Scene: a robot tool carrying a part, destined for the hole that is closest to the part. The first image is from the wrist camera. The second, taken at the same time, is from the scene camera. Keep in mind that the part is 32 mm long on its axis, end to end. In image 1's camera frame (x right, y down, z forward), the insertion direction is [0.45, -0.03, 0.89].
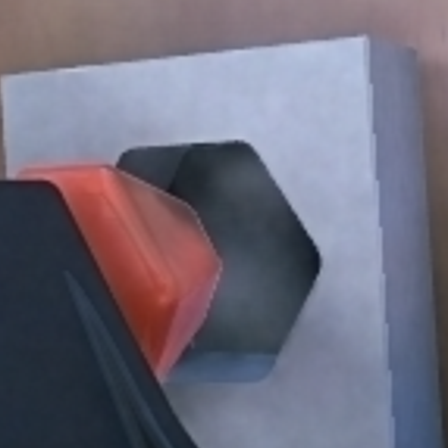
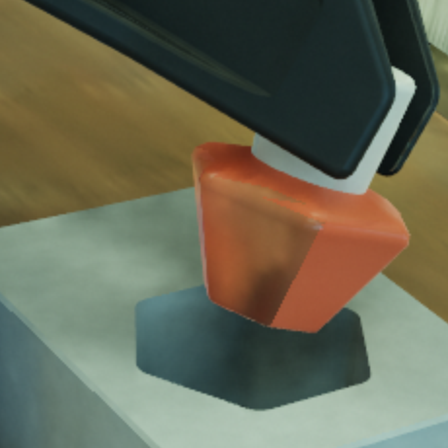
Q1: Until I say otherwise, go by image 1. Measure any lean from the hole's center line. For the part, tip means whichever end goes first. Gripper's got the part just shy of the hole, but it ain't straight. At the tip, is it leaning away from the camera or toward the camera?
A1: Toward
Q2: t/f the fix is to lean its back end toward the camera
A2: true
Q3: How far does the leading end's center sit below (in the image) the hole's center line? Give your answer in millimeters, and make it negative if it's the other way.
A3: -0.6
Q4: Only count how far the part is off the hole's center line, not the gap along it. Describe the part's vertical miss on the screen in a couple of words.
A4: Too far up
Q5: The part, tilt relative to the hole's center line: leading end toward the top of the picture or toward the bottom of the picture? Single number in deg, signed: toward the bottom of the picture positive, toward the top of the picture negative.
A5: 0.0
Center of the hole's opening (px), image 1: (192, 263)
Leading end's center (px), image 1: (172, 262)
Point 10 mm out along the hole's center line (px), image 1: (155, 272)
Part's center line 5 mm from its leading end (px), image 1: (141, 270)
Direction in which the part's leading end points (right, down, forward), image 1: [0.72, -0.12, 0.68]
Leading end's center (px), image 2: (259, 309)
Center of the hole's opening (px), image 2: (251, 340)
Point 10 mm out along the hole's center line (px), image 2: (258, 268)
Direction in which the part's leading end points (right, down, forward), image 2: [-0.34, 0.91, 0.24]
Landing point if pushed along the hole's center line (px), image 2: (256, 341)
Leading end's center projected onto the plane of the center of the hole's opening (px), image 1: (188, 258)
